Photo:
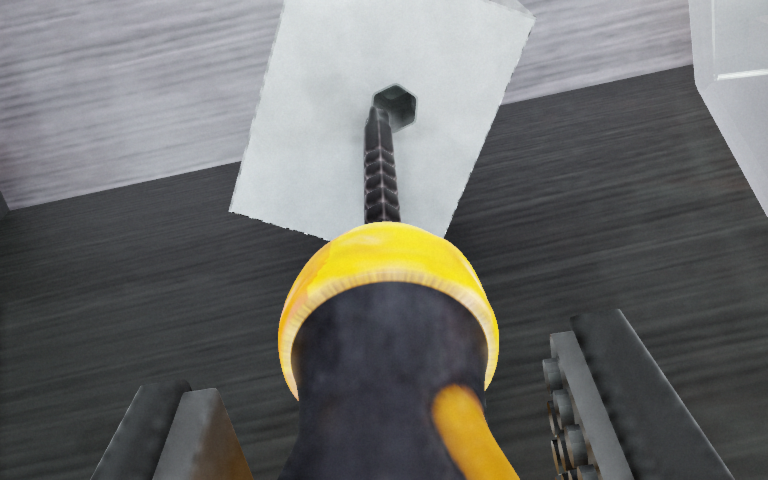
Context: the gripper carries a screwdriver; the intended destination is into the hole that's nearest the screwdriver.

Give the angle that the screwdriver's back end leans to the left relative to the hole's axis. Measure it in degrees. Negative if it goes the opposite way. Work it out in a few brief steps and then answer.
Leading end at [376, 110]
50 mm back along its center line: [383, 229]
If it were straight, that would be at [376, 209]
The difference has a component of 5.2 px to the right
At about 6.65 px/mm, that's 5.2 / 6.65 = 0.8 mm
Its back end leans asin(0.8 / 50) = 1° that way, so its leading end points to the left
Answer: -1
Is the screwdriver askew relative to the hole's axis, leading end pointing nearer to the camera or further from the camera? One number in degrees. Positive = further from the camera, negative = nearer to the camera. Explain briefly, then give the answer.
If it were straight, the screwdriver would be seen about 17° from end-on
It's seen about 21° from end-on
Its back end leans 21 - 17 = 4° further from the camera, so its leading end points nearer to the camera
Answer: -4
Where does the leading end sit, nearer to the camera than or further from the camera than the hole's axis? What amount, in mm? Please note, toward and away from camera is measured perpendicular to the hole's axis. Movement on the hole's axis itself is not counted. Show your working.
Leading end at [376, 110], hole at [394, 108]
Gap along the axis ≈ 22.6 mm
Pushed straight in, it lands at [376, 82]
Its miss has a component of 27.1 px nearer to the camera
Scale that way ≈ 4.05 px/mm
Offset = 27.1 / 4.05 = 6.7 mm
Answer: Nearer, 6.7 mm
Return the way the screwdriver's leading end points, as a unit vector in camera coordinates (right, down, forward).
[-0.03, -0.52, 0.86]
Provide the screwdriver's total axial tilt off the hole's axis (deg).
4°
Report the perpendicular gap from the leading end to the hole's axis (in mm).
7.9 mm
